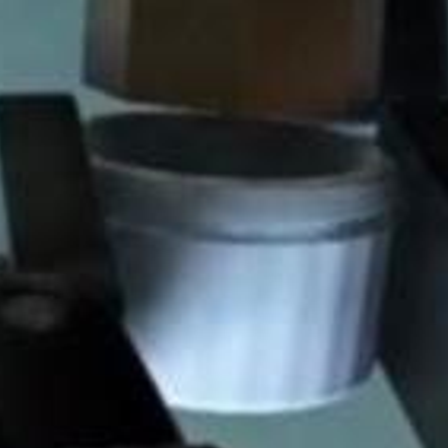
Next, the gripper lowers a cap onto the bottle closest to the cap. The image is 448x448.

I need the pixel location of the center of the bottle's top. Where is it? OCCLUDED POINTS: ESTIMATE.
[228, 90]
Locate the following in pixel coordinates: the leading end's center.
[221, 144]
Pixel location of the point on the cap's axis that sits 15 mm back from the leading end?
[211, 313]
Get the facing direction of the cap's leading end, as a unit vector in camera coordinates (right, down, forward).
[0.02, -0.98, -0.18]
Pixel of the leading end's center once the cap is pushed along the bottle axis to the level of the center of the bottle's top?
[224, 92]
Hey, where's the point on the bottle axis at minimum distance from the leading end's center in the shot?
[225, 141]
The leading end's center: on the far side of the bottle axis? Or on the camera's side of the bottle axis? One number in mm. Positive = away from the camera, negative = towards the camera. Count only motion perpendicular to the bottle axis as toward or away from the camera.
-1.5
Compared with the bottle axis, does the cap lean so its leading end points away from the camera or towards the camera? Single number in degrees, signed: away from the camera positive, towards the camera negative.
-1
